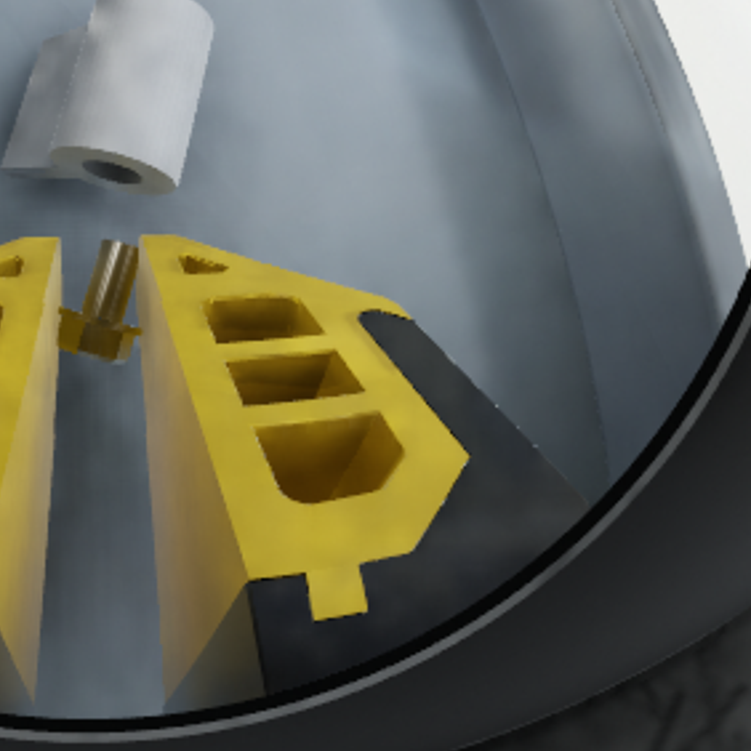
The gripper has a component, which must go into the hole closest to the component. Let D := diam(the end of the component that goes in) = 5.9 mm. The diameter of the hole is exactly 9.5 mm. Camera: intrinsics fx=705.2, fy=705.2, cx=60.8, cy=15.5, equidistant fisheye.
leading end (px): (122, 244)
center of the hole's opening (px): (112, 172)
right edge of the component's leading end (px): (142, 250)
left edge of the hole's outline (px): (81, 164)
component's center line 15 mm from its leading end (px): (93, 344)
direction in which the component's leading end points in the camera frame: [0.28, -0.88, 0.37]
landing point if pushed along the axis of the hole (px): (140, 176)
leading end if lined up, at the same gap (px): (93, 239)

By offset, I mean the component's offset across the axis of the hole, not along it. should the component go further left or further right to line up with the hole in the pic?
further left

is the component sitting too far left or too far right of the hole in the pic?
too far right

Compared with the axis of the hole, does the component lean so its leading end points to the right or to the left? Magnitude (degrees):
0°

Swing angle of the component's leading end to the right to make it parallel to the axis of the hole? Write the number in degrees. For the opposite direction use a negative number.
0
